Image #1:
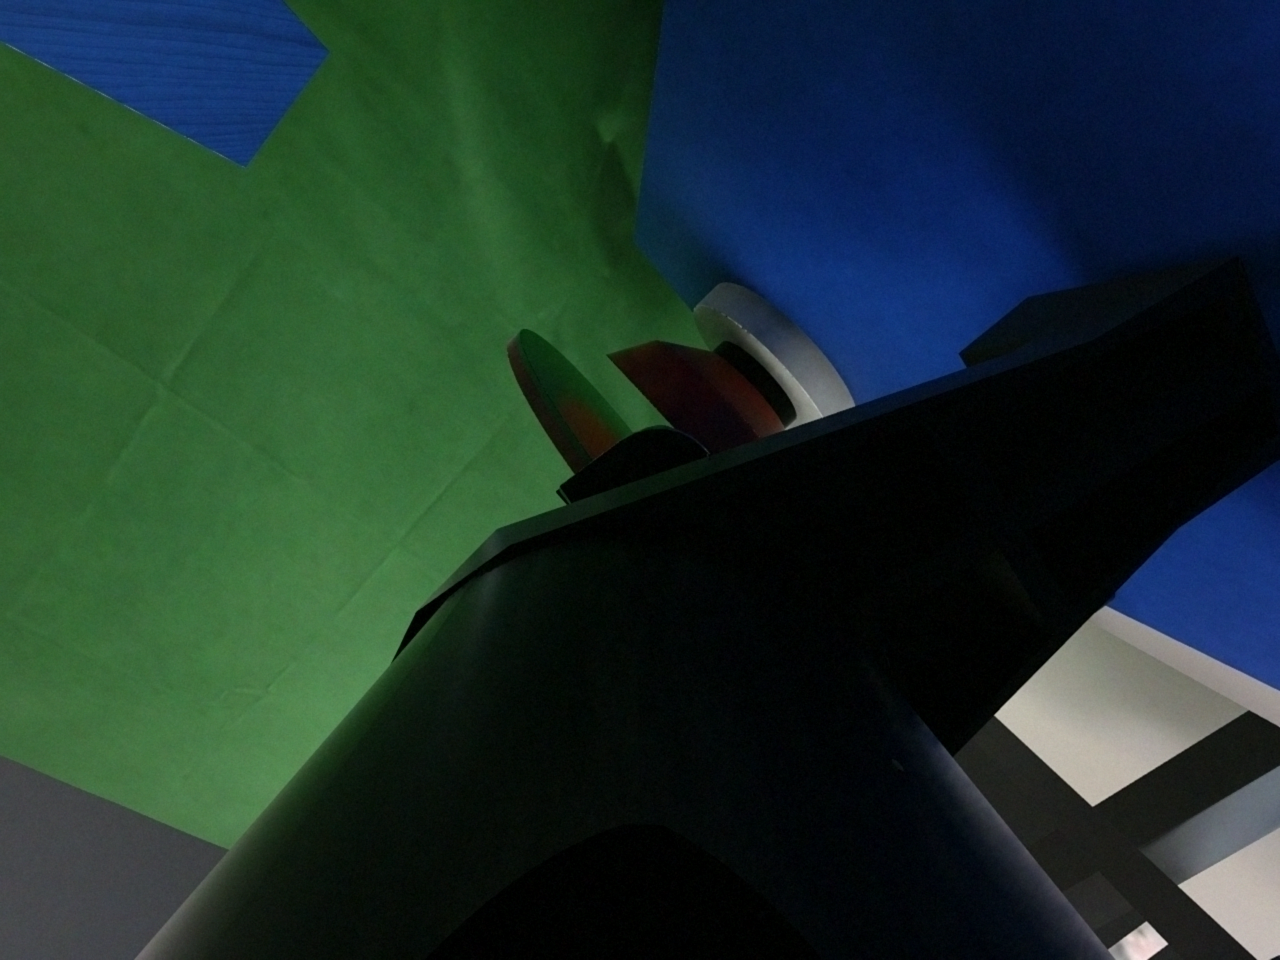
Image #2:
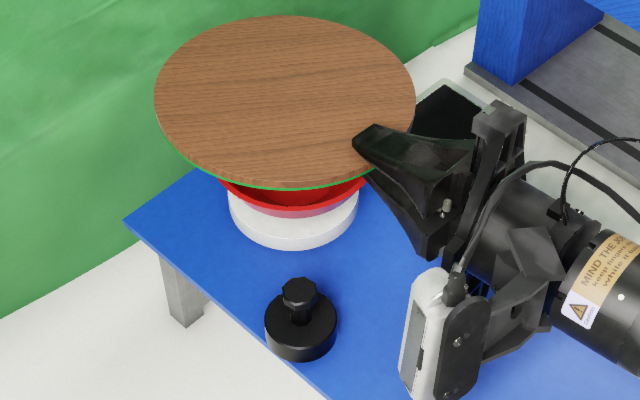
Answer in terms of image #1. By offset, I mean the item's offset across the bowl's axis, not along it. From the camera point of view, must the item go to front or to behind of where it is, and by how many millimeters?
To front, 12 mm
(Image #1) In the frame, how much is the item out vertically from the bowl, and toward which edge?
10 mm, toward the top edge
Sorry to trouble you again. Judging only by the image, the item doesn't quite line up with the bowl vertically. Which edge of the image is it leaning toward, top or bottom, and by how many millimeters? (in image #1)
Top, 10 mm
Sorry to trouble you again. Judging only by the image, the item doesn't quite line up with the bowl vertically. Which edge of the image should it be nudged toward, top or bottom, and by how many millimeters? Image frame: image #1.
Bottom, 10 mm
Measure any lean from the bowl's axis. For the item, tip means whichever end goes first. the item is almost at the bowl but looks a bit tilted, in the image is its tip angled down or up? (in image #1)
its tip is angled down.
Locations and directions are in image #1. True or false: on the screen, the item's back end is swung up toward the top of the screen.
True
